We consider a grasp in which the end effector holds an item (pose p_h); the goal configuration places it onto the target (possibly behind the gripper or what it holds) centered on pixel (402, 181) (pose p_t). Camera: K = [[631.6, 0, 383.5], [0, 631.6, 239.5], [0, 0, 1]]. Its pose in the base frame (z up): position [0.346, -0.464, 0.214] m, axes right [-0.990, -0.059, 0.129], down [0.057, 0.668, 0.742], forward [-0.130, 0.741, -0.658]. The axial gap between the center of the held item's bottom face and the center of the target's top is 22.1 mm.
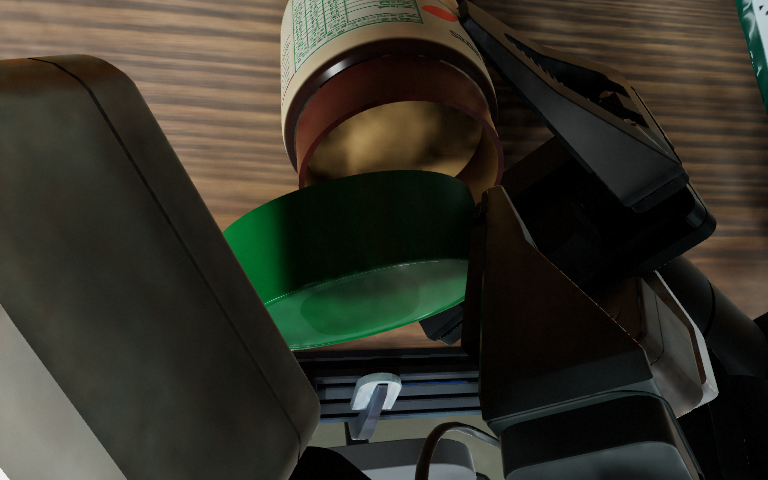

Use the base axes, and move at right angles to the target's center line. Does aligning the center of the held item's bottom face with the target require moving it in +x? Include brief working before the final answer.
Move right ≈ 17.6 mm, along [-0.99, -0.17, 0.00]
Move away from the camera ≈ 6.0 mm, along [-0.17, 0.99, 0.00]
x: 17.6 × -0.99 + 6.0 × -0.17 = -18.4 mm
Answer: No
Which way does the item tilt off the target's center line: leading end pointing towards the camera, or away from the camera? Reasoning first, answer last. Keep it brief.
If it were straight, the item would be seen about 48° from end-on
It's seen about 69° from end-on
Its back end leans 69 - 48 = 21° away from the camera, so its leading end points towards the camera
Answer: Towards
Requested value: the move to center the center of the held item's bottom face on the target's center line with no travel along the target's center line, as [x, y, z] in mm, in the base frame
[-18.4, 3.0, 0.0]
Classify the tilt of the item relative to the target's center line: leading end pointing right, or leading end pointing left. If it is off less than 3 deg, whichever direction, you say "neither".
Left
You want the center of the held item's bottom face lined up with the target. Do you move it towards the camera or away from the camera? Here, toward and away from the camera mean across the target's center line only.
Away
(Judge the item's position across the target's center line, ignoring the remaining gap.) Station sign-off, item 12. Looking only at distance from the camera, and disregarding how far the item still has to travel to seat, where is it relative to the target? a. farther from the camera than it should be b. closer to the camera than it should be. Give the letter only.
b
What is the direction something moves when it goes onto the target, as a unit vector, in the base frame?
[0.00, 0.00, -1.00]
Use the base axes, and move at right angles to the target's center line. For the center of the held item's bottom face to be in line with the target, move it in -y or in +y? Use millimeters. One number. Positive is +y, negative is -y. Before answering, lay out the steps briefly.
Move right ≈ 17.6 mm, along [-0.99, -0.17, 0.00]
Move away from the camera ≈ 6.0 mm, along [-0.17, 0.99, 0.00]
y: 17.6 × -0.17 + 6.0 × 0.99 = 2.9 mm
Answer: 2.9
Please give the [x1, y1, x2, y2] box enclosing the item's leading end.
[211, 169, 472, 282]
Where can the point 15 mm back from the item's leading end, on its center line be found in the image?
(359, 289)
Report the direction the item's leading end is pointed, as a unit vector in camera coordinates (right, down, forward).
[-0.25, -0.91, 0.33]
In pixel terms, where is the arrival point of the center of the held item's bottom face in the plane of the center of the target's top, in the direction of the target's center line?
(338, 176)
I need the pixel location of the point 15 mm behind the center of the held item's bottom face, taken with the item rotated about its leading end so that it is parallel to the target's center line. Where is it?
(350, 280)
